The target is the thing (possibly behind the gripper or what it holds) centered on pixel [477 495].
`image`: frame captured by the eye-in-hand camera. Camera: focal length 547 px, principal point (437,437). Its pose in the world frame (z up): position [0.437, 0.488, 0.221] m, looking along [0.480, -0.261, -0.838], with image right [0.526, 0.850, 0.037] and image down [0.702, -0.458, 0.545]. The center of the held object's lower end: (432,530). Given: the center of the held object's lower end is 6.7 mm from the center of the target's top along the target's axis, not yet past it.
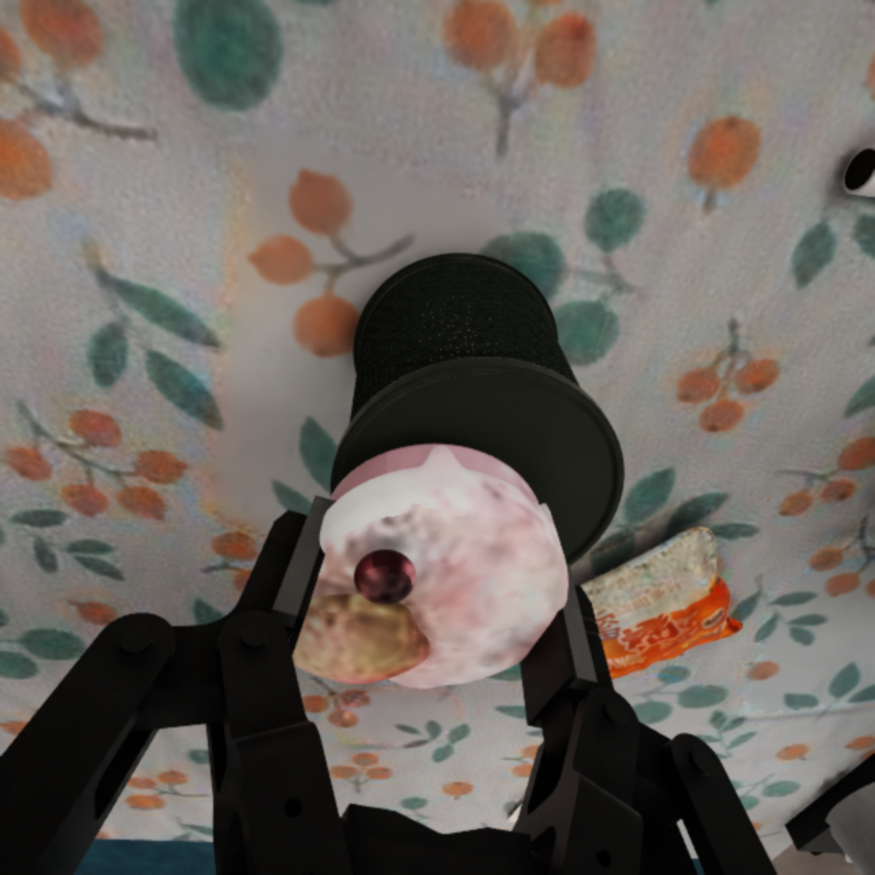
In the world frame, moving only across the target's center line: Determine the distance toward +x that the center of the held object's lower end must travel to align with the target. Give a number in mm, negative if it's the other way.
1.1
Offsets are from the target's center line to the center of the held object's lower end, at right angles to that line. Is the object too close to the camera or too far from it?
Too far
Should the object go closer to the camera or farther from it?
Closer
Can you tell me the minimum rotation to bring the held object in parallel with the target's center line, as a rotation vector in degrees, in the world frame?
[0, 0, 0]
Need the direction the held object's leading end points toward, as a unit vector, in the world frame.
[0.00, 0.00, -1.00]
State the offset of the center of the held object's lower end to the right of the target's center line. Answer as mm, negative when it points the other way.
-13.9
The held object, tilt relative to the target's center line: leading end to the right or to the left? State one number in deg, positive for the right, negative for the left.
0
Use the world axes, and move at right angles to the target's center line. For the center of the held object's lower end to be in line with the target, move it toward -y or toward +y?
+y
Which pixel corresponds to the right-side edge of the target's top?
(616,482)
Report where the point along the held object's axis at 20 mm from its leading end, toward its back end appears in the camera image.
(434,584)
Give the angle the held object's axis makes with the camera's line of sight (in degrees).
43
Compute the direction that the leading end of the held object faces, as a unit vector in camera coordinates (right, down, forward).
[-0.03, -0.54, 0.84]
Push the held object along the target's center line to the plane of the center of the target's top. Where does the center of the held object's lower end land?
(431,515)
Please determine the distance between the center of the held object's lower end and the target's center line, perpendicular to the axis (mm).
15.0
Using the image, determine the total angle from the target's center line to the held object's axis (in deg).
0
